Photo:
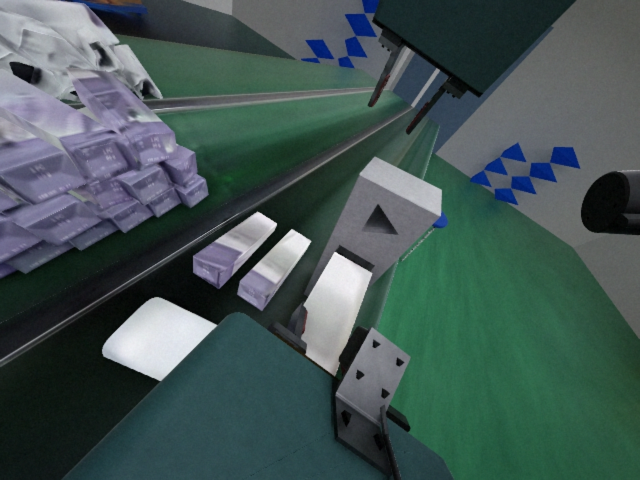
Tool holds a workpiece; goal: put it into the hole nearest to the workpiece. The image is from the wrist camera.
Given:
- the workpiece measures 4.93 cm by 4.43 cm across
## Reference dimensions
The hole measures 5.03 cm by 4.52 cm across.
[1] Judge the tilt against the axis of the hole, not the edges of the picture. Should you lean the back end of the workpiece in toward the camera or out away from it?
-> toward
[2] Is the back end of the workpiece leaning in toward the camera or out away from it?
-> away
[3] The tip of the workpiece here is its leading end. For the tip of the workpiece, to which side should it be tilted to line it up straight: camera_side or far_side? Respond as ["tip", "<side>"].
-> ["tip", "far_side"]
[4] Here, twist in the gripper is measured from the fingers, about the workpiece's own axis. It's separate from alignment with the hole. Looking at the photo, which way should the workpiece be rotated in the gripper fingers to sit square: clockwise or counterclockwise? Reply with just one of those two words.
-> clockwise
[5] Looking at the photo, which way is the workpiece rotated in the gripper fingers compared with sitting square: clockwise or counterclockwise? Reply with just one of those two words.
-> counterclockwise
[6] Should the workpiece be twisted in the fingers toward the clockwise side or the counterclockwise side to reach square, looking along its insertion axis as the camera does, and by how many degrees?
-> the clockwise side, 14 degrees
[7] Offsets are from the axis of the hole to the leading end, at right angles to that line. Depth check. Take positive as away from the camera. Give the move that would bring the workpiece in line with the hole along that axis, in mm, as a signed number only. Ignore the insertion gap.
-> +3.3
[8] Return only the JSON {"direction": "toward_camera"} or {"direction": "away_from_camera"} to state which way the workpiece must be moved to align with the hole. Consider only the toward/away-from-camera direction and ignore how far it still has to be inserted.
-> {"direction": "away_from_camera"}
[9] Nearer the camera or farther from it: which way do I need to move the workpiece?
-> Farther from it.
